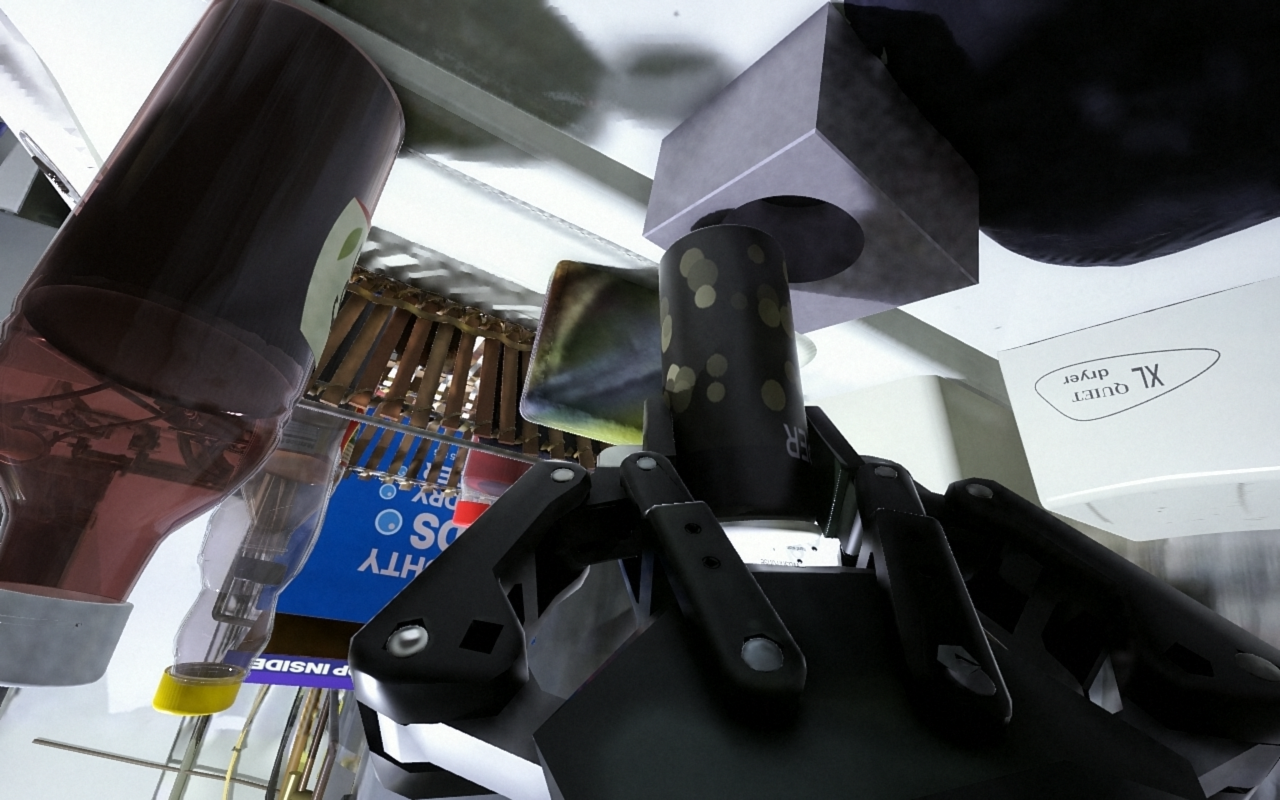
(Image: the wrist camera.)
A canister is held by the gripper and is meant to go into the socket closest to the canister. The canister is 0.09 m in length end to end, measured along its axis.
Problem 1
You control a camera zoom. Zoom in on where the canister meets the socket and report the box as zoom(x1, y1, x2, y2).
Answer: zoom(440, 0, 930, 490)
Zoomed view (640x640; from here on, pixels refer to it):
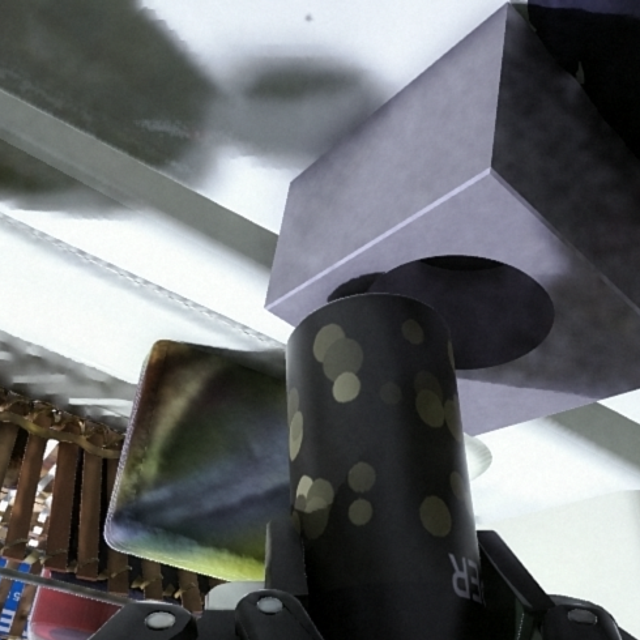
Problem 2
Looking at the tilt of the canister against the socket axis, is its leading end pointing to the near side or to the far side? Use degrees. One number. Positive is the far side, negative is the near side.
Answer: 1
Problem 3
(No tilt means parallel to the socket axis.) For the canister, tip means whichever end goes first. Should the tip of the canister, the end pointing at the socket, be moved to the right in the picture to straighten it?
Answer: Yes
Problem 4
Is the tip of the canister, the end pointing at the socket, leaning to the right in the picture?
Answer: No
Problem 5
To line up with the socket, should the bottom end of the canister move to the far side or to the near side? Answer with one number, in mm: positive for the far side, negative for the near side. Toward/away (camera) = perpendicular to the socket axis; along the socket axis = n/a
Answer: -4.2
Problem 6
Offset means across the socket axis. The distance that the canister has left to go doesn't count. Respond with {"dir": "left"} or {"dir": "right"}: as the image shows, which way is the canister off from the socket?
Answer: {"dir": "left"}
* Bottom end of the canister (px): [365, 340]
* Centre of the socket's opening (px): [454, 319]
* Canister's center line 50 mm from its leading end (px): [385, 527]
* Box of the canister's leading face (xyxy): [287, 288, 446, 383]
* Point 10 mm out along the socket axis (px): [450, 354]
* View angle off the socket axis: 55 deg
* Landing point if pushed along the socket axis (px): [368, 321]
